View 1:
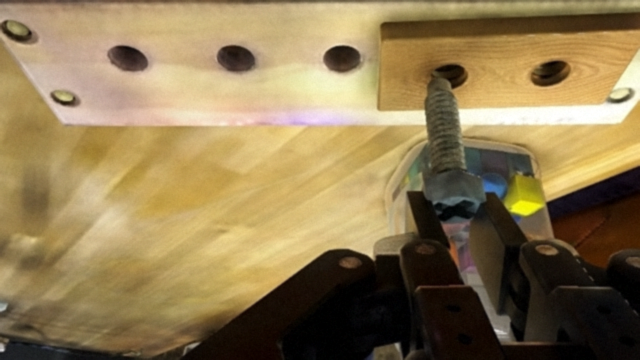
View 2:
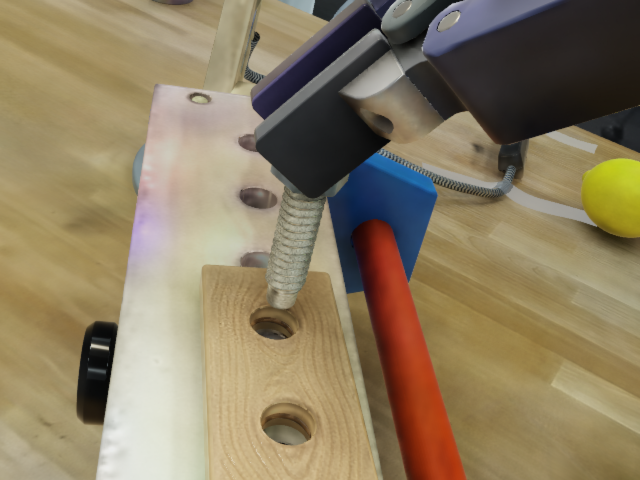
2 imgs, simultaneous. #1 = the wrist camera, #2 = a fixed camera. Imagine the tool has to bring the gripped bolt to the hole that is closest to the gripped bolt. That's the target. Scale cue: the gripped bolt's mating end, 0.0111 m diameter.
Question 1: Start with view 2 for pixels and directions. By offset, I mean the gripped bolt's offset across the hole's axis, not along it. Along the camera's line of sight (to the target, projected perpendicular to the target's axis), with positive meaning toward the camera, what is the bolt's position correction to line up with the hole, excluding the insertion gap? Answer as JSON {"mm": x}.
{"mm": 4.5}
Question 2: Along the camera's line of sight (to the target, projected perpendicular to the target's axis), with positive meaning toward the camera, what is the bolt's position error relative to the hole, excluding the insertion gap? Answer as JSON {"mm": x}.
{"mm": -4.5}
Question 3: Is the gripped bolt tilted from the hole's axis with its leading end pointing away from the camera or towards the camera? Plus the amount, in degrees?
Towards, 1.1°
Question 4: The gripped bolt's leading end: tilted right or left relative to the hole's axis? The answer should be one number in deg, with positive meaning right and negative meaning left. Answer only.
-0.6
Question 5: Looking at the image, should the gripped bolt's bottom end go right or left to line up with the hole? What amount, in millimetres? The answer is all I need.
Left, 0.4 mm
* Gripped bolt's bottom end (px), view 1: [438, 84]
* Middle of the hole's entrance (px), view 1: [448, 77]
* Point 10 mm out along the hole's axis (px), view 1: [451, 99]
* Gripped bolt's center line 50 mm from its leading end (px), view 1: [452, 208]
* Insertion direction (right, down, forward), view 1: [0.01, -0.87, 0.50]
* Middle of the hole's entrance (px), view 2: [274, 322]
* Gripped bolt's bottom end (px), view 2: [280, 301]
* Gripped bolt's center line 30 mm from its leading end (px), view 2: [300, 214]
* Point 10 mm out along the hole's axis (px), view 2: [279, 295]
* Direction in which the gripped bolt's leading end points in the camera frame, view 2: [-0.20, 0.81, 0.55]
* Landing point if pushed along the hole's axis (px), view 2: [277, 312]
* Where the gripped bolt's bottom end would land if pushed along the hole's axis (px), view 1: [437, 75]
